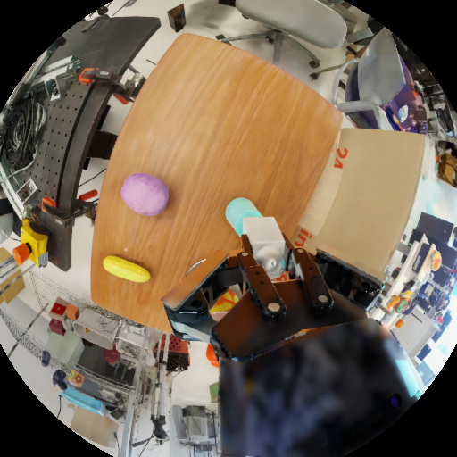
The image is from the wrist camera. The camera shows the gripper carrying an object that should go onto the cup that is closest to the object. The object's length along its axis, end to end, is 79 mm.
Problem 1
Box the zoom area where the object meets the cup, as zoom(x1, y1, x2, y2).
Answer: zoom(230, 210, 330, 310)
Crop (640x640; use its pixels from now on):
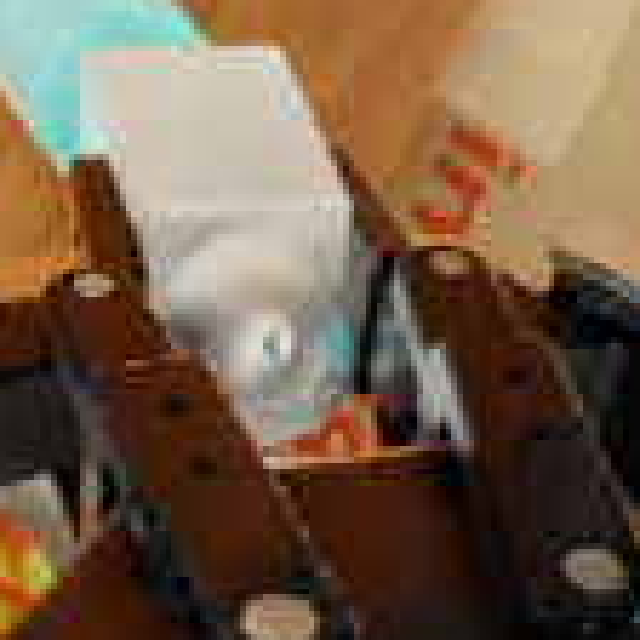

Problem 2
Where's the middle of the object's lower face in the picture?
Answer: (179,139)

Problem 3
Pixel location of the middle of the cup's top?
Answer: (128,100)

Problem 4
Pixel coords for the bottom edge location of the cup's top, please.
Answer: (124,191)

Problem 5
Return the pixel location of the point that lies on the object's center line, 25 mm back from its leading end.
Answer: (202,200)

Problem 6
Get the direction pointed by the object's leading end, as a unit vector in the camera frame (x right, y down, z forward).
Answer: [0.01, -0.37, 0.93]

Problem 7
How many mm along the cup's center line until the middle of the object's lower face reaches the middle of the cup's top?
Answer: Can't tell exactly from this far: roughly 16 to 39 mm. A closer look would help.

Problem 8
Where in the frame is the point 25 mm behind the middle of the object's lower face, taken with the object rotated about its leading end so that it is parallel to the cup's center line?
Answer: (222,192)

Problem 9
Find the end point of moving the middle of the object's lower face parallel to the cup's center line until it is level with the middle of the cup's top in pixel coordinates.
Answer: (148,101)

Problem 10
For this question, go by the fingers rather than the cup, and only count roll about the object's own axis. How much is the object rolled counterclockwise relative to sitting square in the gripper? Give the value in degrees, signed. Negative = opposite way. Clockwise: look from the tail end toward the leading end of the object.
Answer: 0

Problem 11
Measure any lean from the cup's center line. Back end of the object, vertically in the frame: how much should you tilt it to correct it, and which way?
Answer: 3°, up

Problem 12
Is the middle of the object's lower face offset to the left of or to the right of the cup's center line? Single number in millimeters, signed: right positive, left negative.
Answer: 4

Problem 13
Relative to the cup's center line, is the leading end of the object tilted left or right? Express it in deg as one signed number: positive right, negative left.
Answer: 7

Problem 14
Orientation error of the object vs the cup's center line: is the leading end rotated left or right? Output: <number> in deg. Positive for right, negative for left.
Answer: 7
